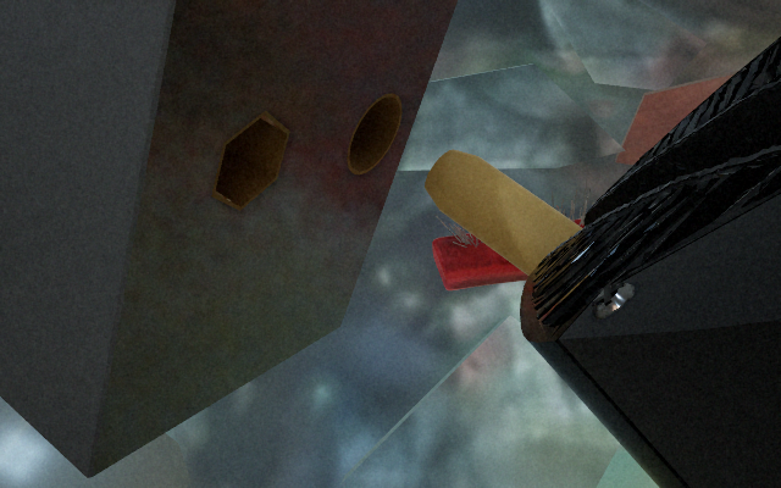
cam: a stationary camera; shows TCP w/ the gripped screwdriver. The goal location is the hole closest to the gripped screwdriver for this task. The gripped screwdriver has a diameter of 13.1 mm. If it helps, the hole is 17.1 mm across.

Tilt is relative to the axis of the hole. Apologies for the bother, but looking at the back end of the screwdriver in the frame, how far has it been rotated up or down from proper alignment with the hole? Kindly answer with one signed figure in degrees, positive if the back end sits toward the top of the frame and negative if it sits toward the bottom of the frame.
-6°
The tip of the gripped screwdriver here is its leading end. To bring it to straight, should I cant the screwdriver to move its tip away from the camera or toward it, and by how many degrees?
Tip toward the camera, 2°
